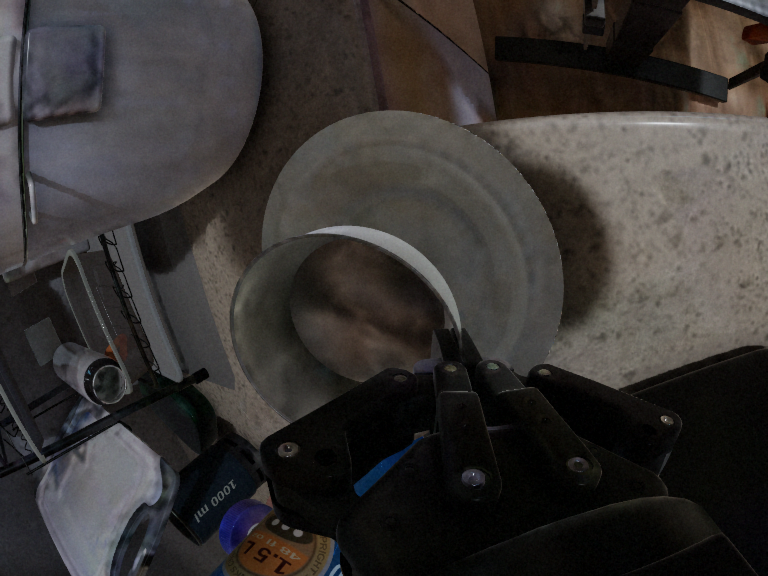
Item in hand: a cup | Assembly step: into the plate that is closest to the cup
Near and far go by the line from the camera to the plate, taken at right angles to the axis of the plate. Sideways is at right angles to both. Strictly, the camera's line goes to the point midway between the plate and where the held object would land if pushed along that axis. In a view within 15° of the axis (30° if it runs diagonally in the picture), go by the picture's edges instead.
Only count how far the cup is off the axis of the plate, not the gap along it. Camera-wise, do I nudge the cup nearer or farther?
farther
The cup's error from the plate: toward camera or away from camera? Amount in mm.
Toward camera, 17.8 mm.
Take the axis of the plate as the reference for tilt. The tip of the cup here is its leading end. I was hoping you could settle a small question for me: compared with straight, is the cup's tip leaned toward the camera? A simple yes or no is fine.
No
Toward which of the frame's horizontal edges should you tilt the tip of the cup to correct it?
Toward the bottom edge
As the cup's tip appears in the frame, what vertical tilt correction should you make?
Tip tilted down
